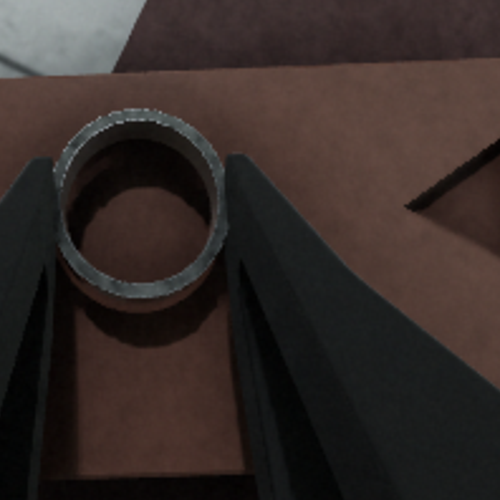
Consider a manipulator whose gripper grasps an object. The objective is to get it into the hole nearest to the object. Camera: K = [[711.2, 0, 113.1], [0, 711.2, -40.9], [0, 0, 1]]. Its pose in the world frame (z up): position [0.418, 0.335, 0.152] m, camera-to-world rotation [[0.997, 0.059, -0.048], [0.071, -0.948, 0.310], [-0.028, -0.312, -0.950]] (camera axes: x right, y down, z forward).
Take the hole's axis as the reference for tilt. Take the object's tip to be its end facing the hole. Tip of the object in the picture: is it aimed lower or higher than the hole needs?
lower

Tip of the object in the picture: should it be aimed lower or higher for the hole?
higher

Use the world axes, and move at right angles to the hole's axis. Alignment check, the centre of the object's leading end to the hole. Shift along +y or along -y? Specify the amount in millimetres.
-y, 1.0 mm

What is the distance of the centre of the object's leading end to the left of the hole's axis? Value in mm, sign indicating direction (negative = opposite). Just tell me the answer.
-0.3

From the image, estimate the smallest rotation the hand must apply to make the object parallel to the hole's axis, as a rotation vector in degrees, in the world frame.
[11, 1, 0]

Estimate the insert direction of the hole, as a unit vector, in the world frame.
[0.00, 0.00, -1.00]

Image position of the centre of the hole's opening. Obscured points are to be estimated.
[136, 216]

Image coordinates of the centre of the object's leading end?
[138, 210]

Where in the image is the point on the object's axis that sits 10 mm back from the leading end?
[139, 198]

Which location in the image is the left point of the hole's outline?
[49, 216]

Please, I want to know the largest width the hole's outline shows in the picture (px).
186 px

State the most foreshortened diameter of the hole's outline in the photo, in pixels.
173 px

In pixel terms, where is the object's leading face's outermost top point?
[137, 128]

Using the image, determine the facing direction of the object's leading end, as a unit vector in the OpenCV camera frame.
[0.02, 0.49, 0.87]

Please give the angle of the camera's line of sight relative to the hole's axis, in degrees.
2 degrees

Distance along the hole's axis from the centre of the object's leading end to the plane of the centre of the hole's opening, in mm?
Hard to tell from nearly end-on: about 0 to 7 mm. A look from the side would settle it.

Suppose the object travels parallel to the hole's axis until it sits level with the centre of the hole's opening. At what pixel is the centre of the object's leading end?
[138, 210]

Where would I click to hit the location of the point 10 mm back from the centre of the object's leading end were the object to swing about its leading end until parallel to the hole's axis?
[139, 212]
